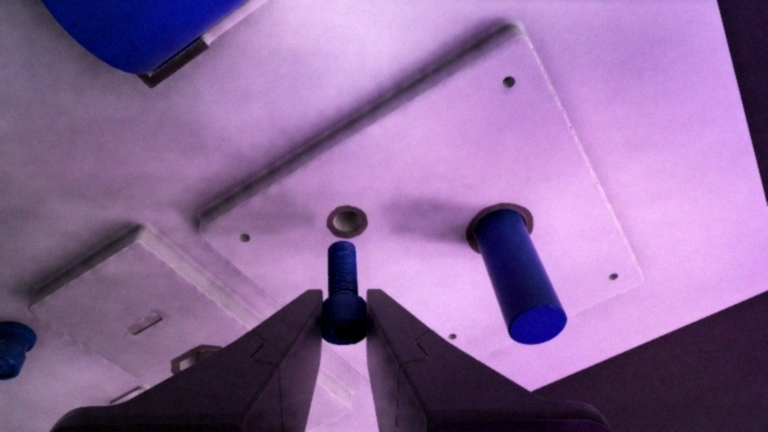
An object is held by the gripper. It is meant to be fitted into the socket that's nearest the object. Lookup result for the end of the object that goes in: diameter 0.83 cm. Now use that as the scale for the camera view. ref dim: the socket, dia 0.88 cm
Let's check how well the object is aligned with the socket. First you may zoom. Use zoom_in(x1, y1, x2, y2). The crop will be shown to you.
zoom_in(240, 170, 430, 360)
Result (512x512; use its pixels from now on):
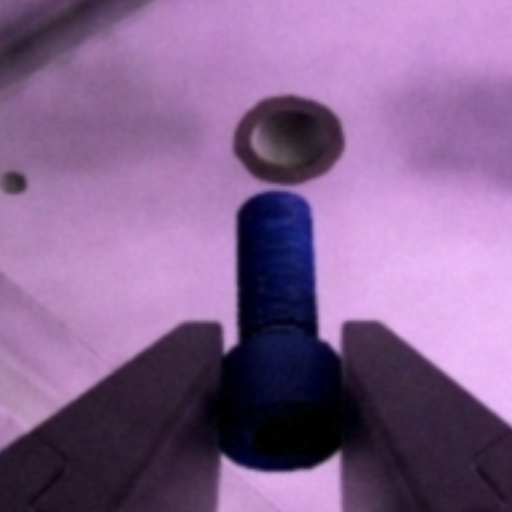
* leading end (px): (274, 214)
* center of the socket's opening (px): (289, 141)
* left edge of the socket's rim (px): (250, 144)
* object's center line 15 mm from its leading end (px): (278, 328)
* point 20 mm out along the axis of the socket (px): (298, 261)
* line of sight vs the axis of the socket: 39°
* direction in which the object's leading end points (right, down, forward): [-0.08, -0.72, 0.69]
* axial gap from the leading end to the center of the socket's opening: 12.7 mm
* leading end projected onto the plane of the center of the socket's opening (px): (269, 141)
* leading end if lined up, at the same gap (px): (295, 215)
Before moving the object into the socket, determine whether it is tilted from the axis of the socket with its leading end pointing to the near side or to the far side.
near side
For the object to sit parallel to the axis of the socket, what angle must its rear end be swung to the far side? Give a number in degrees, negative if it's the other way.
-8
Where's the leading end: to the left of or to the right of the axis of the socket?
left
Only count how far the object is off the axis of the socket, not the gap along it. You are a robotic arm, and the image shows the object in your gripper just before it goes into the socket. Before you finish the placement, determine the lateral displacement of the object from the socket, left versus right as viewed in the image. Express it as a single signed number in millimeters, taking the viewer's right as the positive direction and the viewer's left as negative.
-2.2 mm
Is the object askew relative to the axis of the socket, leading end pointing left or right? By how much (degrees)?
1° right
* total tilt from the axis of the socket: 8°
